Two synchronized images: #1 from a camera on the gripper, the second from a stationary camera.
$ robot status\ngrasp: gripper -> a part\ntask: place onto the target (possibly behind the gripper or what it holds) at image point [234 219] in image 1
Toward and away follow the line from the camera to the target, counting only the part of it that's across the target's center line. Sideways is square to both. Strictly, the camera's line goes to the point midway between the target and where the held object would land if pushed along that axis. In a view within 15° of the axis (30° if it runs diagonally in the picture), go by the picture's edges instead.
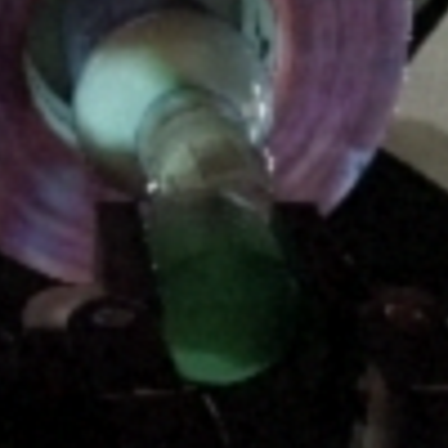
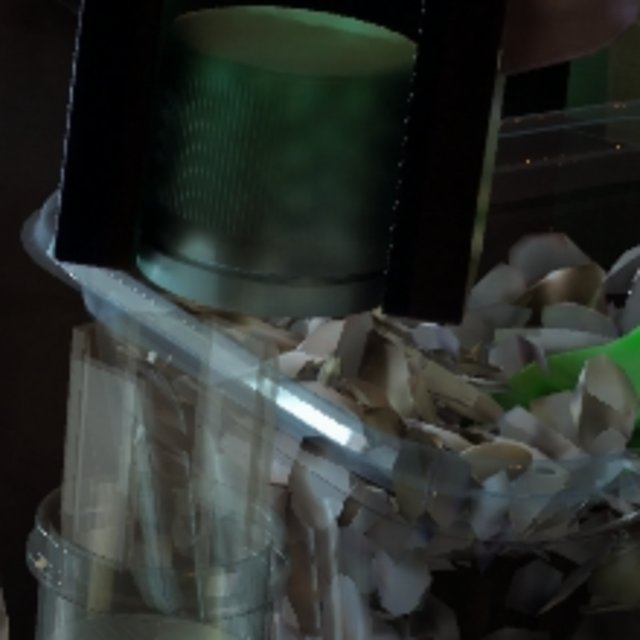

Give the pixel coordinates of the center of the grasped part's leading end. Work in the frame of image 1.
(199, 251)

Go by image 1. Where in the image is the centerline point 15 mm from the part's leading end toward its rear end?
(214, 294)

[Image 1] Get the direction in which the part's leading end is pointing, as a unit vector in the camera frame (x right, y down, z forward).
[-0.06, -0.34, 0.94]

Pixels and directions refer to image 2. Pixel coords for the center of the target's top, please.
(174, 348)

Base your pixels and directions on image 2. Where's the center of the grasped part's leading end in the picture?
(268, 272)

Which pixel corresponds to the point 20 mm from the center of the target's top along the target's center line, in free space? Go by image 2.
(191, 146)

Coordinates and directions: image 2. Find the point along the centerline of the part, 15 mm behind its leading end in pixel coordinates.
(285, 119)

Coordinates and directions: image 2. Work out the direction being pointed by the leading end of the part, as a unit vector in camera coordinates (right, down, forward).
[-0.08, 0.94, 0.32]

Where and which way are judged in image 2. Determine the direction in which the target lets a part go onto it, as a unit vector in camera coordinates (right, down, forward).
[-0.06, 0.94, 0.33]

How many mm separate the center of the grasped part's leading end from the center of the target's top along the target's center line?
7.7 mm

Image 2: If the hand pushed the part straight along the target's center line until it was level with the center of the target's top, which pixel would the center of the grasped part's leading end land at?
(261, 349)

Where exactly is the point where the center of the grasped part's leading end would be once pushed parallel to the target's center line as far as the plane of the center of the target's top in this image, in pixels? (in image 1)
(191, 233)

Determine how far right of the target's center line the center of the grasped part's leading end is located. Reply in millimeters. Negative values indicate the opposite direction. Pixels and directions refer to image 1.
-8.1

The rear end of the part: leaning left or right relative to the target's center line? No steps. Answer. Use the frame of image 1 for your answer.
Left

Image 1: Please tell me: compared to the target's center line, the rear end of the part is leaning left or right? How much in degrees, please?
2° left
